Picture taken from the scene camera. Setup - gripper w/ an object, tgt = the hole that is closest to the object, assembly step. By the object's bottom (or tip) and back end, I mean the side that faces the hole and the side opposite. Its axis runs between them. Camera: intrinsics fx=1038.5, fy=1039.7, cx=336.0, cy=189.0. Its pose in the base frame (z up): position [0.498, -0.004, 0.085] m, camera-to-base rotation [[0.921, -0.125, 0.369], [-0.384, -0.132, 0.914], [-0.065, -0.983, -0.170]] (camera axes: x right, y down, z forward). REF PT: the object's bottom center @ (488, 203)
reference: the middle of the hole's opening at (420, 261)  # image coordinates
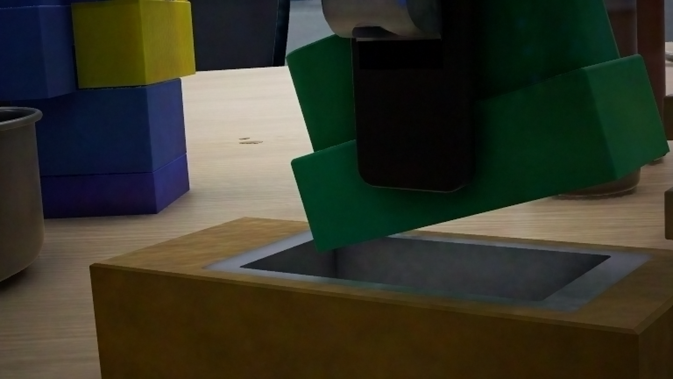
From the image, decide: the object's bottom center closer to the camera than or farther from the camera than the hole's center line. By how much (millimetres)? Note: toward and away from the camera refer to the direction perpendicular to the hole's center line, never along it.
0.0 mm

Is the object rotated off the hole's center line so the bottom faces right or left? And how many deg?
14° right

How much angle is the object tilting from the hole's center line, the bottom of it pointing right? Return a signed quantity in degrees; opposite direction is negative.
14

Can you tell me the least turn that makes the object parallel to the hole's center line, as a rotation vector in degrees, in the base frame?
[13, 9, 0]

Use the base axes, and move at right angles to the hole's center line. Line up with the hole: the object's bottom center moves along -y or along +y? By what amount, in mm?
6.5 mm +y

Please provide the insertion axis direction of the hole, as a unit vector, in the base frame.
[0.00, 0.00, -1.00]

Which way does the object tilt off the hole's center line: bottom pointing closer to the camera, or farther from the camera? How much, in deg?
7° closer

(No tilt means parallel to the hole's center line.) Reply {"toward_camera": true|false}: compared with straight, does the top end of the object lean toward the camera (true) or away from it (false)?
{"toward_camera": false}

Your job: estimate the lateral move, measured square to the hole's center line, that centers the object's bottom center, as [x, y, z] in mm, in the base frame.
[-12.0, 6.5, 0.0]

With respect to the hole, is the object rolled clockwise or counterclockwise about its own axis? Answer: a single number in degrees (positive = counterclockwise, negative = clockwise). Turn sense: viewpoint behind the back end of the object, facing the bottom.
1
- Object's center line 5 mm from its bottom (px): (481, 178)
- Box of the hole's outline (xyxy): [237, 232, 612, 301]
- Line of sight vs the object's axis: 86°
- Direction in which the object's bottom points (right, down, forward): [0.29, 0.96, 0.02]
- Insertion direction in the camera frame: [0.07, 0.98, 0.17]
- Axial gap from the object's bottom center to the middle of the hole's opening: 10.9 mm
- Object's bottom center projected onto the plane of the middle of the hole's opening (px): (490, 258)
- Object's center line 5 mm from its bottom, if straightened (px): (487, 177)
